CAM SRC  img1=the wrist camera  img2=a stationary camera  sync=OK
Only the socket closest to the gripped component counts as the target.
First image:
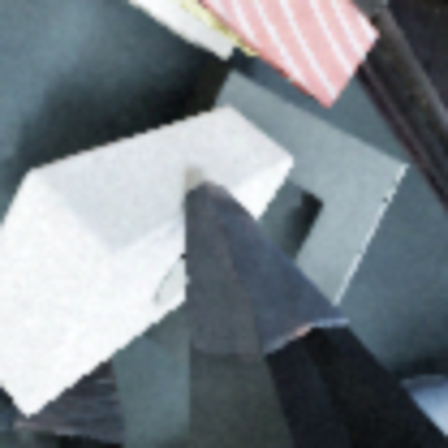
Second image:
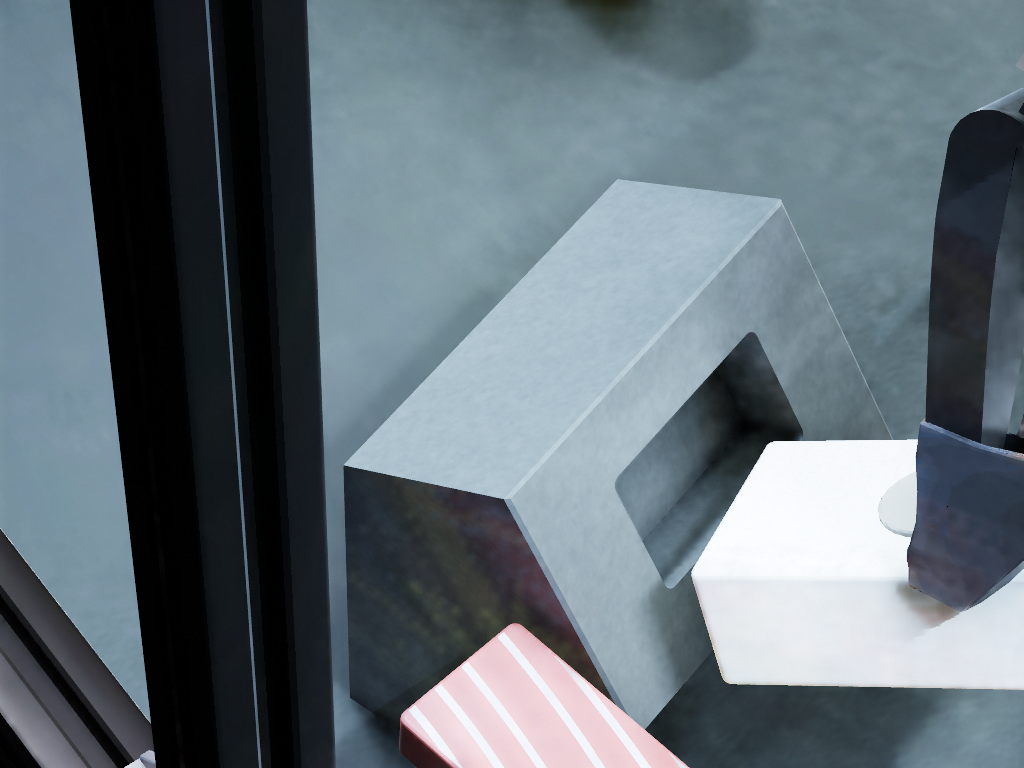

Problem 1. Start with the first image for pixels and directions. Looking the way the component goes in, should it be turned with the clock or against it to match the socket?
Against it
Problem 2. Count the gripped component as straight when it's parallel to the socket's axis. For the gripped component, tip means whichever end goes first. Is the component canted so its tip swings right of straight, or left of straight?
Right
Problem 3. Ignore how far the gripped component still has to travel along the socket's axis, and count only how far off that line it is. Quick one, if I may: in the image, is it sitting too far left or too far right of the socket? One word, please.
left
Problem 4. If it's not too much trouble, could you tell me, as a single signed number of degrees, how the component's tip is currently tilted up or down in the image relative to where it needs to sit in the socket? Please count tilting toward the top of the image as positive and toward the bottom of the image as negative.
+13°
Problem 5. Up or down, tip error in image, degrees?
Up 13°
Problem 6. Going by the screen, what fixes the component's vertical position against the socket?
Bring it lower
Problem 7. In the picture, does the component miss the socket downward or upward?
It misses upward in the picture.
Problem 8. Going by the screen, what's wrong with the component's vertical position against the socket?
It's high
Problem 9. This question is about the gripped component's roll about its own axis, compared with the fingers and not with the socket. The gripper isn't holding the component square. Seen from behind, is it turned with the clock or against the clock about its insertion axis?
It's turned against the clock.
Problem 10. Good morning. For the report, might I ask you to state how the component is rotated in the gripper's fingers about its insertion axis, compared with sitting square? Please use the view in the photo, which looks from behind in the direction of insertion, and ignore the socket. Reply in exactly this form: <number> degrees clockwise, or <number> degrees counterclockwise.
19 degrees counterclockwise
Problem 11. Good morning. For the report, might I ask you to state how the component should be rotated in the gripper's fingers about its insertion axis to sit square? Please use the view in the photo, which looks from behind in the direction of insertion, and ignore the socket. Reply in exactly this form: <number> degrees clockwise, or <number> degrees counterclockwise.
19 degrees clockwise
